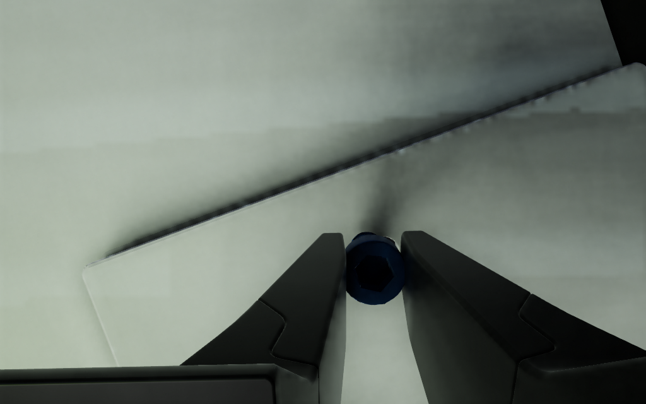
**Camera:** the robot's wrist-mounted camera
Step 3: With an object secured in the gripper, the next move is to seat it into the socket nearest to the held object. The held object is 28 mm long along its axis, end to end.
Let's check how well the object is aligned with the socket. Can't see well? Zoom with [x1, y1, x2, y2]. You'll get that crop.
[320, 200, 430, 310]
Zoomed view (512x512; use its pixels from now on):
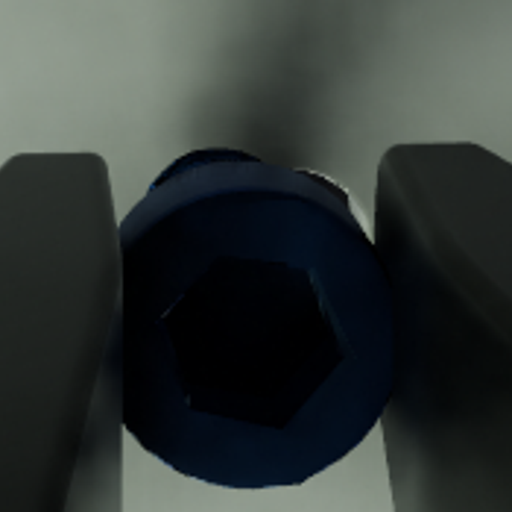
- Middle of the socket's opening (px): [287, 252]
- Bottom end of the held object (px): [216, 223]
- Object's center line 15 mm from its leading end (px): [232, 278]
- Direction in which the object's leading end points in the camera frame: [0.03, -0.09, 1.00]

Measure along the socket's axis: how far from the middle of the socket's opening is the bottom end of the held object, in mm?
Can't tell exactly from nearly end-on: about 0 to 7 mm. A look from the side would help.
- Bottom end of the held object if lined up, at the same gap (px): [293, 267]
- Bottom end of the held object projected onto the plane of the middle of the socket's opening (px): [213, 210]

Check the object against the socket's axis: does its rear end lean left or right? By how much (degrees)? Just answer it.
Right, 1°

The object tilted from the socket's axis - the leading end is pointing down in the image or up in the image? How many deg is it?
Up, 1°

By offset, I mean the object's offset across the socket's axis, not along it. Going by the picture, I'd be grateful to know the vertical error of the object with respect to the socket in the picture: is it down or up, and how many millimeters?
Up, 2 mm

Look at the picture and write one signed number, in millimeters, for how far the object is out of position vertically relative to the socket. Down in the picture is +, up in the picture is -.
-2 mm
